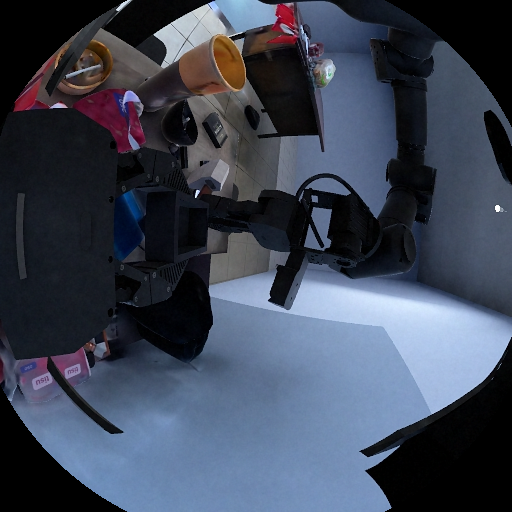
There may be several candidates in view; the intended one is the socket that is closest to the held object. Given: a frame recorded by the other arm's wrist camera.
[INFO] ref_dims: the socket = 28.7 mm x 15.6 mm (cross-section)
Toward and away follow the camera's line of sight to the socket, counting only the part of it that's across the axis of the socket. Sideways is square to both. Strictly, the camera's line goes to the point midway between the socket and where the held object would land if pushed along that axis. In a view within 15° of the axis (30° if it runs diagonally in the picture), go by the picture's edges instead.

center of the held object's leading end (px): [209, 187]
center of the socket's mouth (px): [210, 184]
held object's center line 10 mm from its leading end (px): [206, 191]
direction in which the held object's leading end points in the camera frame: [0.35, -0.89, 0.28]
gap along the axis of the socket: 7.7 mm
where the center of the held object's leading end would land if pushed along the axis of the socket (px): [210, 184]
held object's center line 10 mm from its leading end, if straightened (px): [207, 191]
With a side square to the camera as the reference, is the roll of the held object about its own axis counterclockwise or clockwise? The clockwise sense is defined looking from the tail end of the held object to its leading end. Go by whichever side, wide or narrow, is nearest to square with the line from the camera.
clockwise
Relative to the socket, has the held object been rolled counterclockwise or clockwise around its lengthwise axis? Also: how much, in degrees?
Unclear from this view: somewhere between 18.0° clockwise and 16.0° counterclockwise. I'd look again from closer, or from another side.
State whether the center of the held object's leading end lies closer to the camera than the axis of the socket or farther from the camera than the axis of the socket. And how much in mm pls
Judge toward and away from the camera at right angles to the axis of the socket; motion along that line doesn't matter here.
Can't tell exactly from this view: somewhere between 8.0 mm closer and 7.0 mm farther. I'd look again from closer, or from another side.
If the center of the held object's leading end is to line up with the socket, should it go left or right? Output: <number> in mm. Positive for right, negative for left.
0.2
